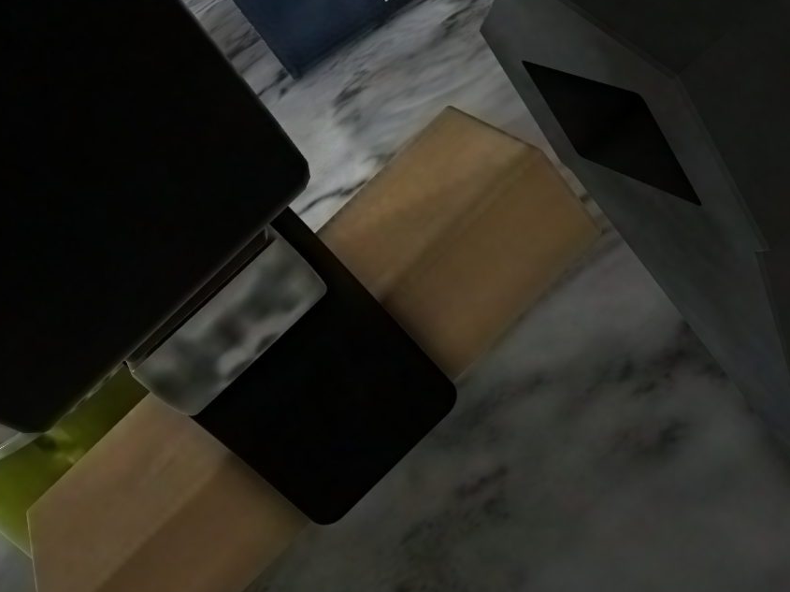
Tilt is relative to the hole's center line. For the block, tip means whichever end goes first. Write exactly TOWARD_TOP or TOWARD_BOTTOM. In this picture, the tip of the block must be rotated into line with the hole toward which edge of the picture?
TOWARD_BOTTOM
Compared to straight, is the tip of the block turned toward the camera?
Yes
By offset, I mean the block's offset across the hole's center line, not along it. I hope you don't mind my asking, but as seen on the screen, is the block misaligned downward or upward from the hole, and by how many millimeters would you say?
Upward, 4 mm
